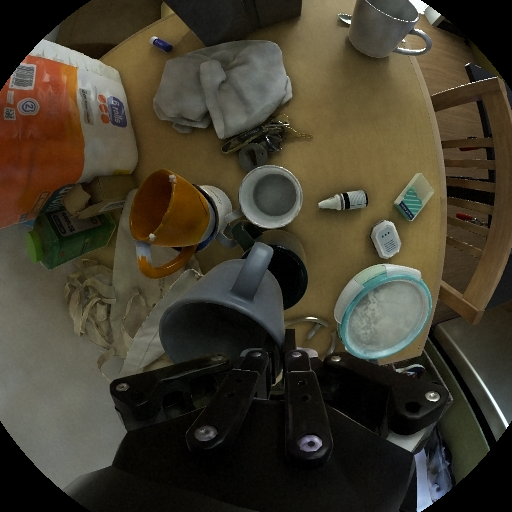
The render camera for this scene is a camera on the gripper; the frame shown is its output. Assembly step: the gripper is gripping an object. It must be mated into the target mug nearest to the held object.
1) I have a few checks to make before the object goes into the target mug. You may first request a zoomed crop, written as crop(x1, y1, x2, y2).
crop(150, 210, 340, 400)
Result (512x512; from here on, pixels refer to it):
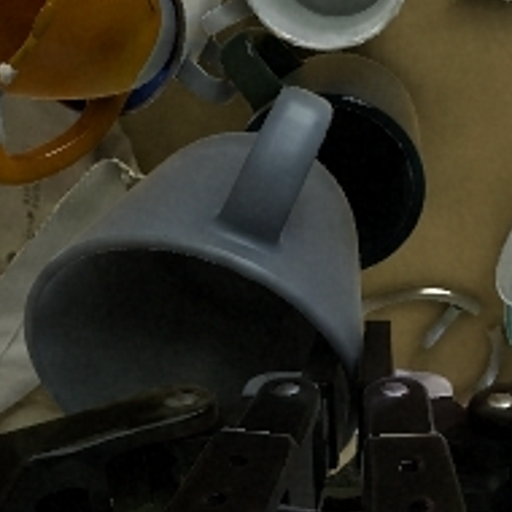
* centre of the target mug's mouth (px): [324, 192]
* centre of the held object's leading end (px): [250, 226]
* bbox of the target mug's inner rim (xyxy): [237, 106, 415, 268]
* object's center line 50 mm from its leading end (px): [215, 309]
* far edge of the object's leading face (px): [227, 301]
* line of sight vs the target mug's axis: 26 degrees
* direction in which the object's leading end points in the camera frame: [0.15, -0.33, 0.93]
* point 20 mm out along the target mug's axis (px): [319, 212]
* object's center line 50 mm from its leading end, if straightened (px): [213, 307]
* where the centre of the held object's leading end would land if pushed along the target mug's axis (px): [279, 163]
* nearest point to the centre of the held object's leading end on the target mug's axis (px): [306, 262]

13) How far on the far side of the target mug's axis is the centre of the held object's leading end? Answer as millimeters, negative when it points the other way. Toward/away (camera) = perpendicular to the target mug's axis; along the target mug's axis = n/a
-7

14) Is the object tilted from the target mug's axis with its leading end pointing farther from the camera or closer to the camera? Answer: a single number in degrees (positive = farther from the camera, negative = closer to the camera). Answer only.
0
